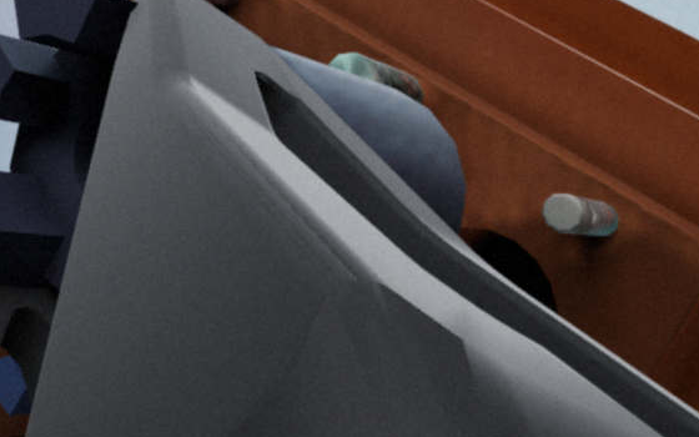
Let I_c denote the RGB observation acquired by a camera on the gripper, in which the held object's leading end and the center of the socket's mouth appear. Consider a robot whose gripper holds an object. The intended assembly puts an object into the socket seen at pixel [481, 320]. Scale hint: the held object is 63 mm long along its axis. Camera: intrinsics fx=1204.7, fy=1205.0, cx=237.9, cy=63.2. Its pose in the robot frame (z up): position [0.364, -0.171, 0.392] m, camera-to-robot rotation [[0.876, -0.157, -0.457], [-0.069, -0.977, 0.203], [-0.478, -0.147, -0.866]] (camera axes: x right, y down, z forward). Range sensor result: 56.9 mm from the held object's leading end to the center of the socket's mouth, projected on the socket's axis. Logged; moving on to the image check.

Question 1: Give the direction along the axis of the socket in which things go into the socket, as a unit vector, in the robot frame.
[0.00, 0.00, -1.00]
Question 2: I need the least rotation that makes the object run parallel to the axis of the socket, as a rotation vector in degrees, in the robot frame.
[2, 5, 0]
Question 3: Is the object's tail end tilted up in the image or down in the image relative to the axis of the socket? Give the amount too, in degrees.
up, 2°
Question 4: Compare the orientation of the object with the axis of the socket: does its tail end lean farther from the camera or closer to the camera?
farther
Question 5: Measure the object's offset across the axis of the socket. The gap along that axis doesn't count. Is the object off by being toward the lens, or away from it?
Toward the lens, 2.9 mm.
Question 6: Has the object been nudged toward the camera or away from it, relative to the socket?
Toward it
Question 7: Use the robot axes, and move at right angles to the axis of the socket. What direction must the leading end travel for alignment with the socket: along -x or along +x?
-x
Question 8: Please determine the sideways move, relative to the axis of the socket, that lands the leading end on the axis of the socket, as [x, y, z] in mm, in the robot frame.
[-4.2, -17.0, 0.0]
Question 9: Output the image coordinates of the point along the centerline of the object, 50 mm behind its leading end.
(119, 159)
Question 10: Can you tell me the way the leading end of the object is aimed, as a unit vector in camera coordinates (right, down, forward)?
[0.55, 0.17, 0.82]
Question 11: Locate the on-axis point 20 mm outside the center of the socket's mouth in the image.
(442, 324)
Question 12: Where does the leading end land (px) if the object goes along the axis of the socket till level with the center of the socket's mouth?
(494, 216)
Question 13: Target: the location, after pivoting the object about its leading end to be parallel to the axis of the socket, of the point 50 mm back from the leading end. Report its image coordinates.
(155, 173)
